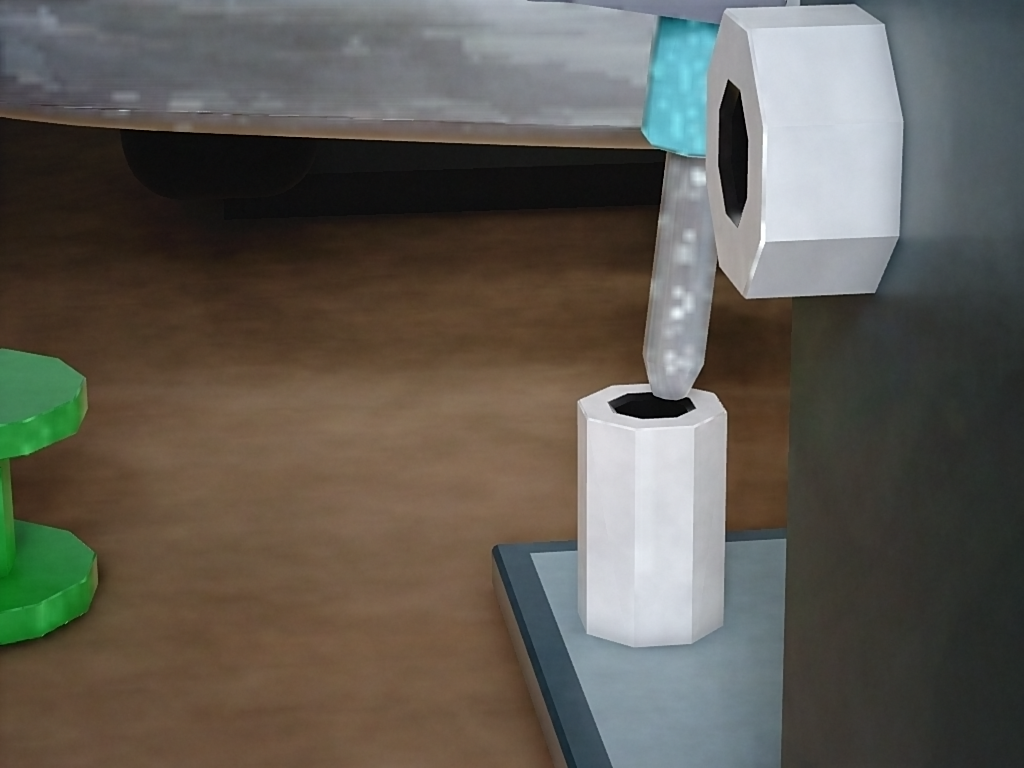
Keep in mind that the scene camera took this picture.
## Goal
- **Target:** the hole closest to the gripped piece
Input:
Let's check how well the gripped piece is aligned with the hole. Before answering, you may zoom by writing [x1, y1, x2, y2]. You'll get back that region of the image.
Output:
[510, 220, 810, 520]
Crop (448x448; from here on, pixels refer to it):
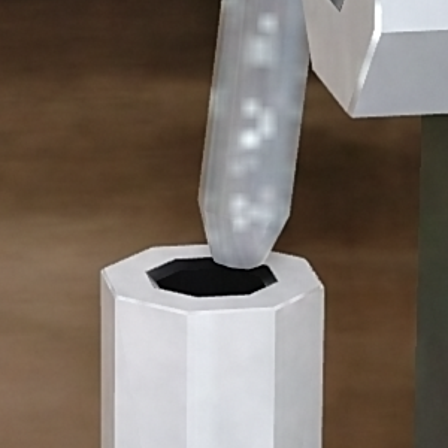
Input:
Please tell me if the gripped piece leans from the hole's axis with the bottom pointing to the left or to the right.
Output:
Left
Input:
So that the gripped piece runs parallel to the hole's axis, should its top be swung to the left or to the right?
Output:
Left
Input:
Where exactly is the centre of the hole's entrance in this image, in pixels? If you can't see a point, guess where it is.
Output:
[211, 276]
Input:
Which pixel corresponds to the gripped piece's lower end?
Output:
[236, 261]
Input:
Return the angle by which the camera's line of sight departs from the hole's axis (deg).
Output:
72
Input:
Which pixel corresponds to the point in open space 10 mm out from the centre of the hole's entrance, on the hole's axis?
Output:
[212, 185]
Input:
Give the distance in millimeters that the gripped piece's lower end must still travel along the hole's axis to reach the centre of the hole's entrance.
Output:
2 mm
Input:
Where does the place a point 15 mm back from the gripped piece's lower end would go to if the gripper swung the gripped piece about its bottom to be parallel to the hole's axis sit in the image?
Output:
[238, 123]
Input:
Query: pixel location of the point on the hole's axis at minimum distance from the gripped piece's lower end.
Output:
[211, 261]
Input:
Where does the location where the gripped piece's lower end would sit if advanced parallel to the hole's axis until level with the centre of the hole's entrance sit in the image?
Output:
[236, 276]
